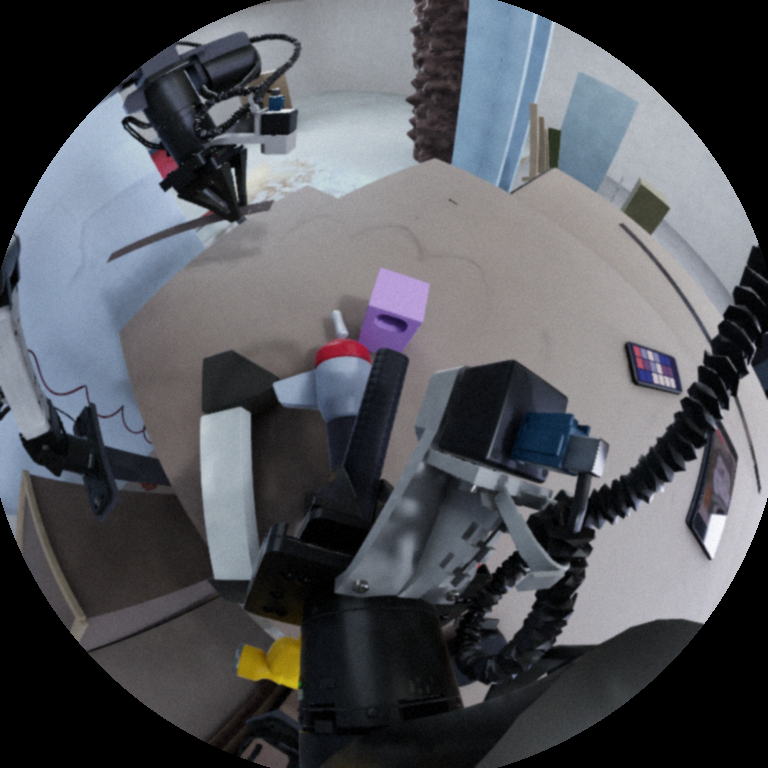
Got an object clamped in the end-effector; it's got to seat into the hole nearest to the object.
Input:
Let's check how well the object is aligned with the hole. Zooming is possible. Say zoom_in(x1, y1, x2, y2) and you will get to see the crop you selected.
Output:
zoom_in(280, 280, 500, 500)
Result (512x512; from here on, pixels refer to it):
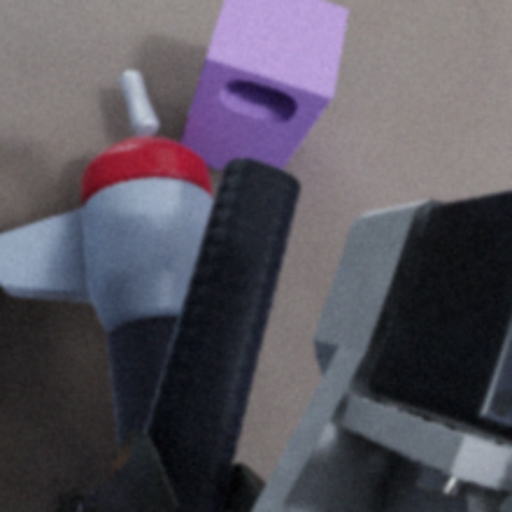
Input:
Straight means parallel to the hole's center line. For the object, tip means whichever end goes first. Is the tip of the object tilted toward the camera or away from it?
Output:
away
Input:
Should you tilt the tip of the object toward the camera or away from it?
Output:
toward
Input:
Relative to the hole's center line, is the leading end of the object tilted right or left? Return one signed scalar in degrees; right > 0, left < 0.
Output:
1.8
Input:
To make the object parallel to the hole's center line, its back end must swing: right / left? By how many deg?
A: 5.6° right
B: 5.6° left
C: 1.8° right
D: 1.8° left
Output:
C
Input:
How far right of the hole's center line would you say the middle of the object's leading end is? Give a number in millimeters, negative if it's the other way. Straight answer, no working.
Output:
8.1
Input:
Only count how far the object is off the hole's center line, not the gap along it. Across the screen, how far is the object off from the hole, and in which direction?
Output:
8.1 mm to the right
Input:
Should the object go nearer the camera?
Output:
No
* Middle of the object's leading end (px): x=261, y=178
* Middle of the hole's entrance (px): x=258, y=102
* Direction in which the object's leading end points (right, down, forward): [0.23, -0.84, 0.49]
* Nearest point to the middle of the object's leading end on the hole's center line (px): x=238, y=182
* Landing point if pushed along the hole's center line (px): x=280, y=96
